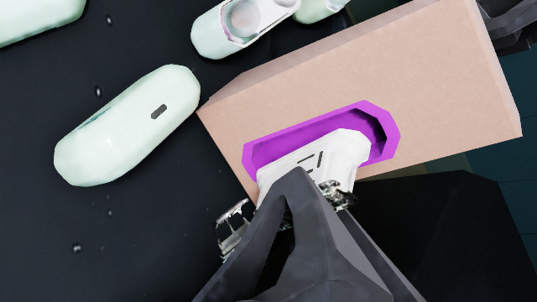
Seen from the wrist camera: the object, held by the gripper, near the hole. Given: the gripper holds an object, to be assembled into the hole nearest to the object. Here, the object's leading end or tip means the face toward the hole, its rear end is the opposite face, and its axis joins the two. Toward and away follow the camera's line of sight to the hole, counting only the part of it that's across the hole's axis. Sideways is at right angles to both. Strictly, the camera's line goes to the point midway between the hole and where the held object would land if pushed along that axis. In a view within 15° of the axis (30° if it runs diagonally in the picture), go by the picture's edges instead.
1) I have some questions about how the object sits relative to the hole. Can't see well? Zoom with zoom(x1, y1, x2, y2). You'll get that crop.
zoom(230, 40, 470, 280)
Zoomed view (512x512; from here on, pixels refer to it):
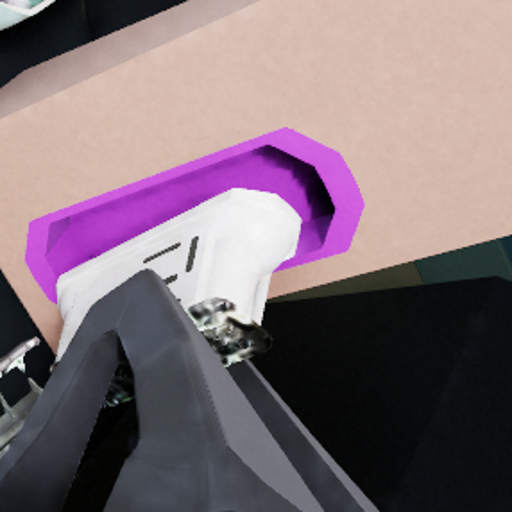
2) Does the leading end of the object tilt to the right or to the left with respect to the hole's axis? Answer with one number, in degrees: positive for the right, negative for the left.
-13
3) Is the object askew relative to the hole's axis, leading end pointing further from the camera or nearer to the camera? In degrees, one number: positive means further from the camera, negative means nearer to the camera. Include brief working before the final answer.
Leading end at x=170, y=260
10 mm back along its center line: x=161, y=301
If it were straight, that would be at x=153, y=289
The difference has a component of 8.3 px further from the camera
At about 4.26 px/mm, that's 8.3 / 4.26 = 1.9 mm
Its rear end leans asin(1.9 / 10) = 11° that way, so its leading end points nearer to the camera
Answer: -11
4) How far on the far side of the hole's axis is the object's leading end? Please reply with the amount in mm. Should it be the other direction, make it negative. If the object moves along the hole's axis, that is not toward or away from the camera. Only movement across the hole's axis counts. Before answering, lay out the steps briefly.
Leading end at x=170, y=260, hole at x=178, y=235
Gap along the axis ≈ 4.2 mm
Pushed straight in, it lands at x=176, y=249
Its miss has a component of 12.7 px further from the camera
Scale that way ≈ 4.23 px/mm
Offset = 12.7 / 4.23 = 3.0 mm
Answer: 3.0
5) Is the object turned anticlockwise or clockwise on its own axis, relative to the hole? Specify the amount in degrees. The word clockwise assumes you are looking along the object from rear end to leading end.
10 degrees anticlockwise
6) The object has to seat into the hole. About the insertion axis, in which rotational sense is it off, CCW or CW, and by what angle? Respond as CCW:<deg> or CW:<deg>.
CCW:10
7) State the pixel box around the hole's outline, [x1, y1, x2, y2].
[46, 146, 331, 308]
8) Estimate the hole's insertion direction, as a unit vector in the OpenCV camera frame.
[0.37, -0.50, 0.78]
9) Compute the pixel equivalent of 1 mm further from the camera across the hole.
4.3
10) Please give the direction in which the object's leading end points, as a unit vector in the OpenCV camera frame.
[0.23, -0.73, 0.65]
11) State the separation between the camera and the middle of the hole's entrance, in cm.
18.5 cm
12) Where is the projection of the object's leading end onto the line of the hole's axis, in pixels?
x=171, y=246
